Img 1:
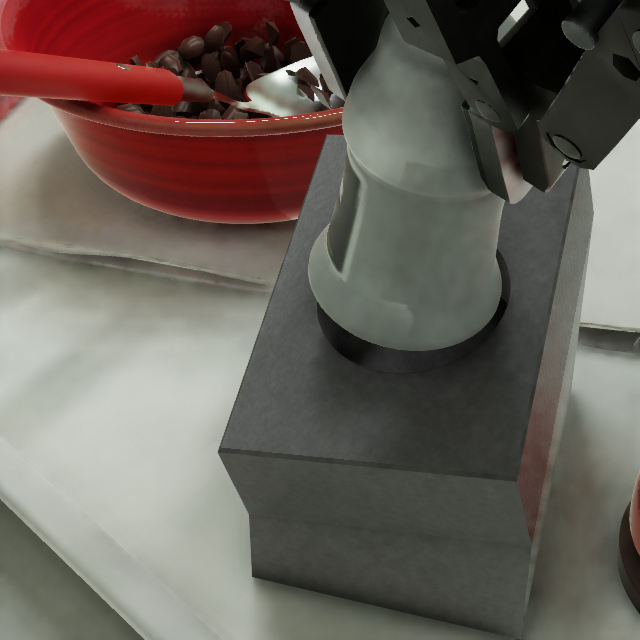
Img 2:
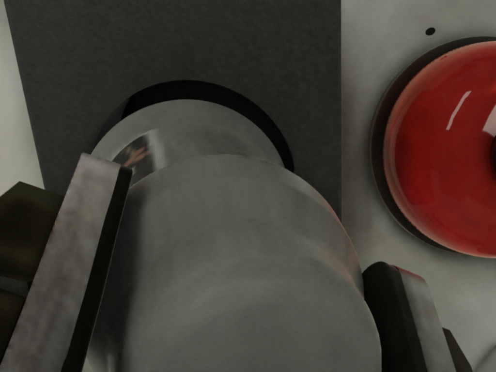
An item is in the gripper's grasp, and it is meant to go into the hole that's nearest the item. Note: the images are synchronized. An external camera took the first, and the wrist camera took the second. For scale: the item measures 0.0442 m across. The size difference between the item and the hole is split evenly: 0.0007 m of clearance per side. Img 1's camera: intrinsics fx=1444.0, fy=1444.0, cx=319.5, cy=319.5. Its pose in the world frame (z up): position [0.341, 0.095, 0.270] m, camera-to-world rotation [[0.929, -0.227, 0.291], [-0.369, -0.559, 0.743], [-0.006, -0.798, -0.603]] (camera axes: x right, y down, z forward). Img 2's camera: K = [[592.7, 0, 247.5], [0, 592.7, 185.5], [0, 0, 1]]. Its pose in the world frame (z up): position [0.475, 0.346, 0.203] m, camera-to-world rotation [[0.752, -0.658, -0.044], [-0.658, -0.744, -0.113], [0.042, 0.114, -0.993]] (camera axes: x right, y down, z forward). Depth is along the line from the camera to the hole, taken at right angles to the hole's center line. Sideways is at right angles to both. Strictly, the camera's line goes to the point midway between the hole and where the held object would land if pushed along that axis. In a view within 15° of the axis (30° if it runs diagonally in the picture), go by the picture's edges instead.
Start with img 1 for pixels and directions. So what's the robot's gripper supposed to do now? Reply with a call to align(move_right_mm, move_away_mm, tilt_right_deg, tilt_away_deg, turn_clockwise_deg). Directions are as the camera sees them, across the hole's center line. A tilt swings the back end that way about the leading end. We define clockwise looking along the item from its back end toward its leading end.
align(1.0, 1.7, -19, 0, 0)
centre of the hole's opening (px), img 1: x=412, y=293
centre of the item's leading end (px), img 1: x=404, y=279
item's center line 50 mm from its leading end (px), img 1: x=439, y=109
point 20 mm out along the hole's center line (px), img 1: x=396, y=236
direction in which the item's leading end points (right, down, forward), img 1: [-0.10, 0.67, 0.73]
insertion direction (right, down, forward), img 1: [0.22, 0.62, 0.76]
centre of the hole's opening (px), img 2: x=192, y=181
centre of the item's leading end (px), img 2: x=186, y=203
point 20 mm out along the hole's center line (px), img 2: x=174, y=222
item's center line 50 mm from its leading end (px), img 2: x=225, y=306
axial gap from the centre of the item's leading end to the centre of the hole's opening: 7 mm
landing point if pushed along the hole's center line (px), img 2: x=192, y=189
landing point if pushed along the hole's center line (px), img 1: x=409, y=299

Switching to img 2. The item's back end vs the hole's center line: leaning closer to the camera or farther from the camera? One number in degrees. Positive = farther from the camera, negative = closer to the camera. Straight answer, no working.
-15.1

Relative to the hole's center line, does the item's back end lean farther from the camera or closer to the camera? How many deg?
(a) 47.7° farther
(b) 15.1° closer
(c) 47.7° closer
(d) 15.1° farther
b
